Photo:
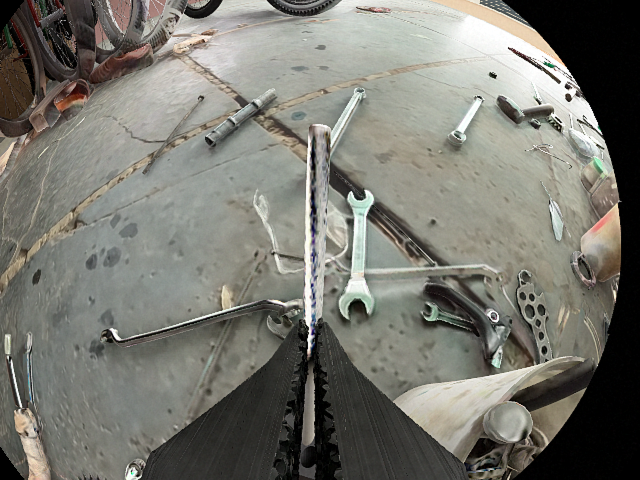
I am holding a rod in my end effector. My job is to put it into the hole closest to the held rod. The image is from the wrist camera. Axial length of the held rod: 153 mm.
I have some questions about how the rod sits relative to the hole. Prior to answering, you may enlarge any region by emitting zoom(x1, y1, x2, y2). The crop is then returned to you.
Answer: zoom(260, 350, 390, 480)
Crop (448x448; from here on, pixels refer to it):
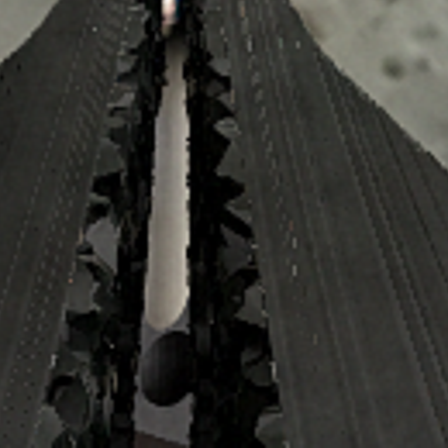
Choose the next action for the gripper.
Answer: Shift the rod 3.4 mm to the near side. Then slide it straight in.
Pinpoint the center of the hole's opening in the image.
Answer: x=170, y=367
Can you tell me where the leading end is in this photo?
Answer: x=166, y=301
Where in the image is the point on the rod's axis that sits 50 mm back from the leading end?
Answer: x=173, y=115
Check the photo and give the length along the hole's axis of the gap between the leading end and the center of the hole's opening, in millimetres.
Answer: 21.0 mm
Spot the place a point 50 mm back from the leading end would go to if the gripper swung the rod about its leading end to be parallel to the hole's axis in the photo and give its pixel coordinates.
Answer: x=168, y=116
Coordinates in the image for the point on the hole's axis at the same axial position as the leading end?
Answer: x=171, y=317
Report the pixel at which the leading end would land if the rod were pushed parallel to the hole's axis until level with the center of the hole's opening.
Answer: x=166, y=352
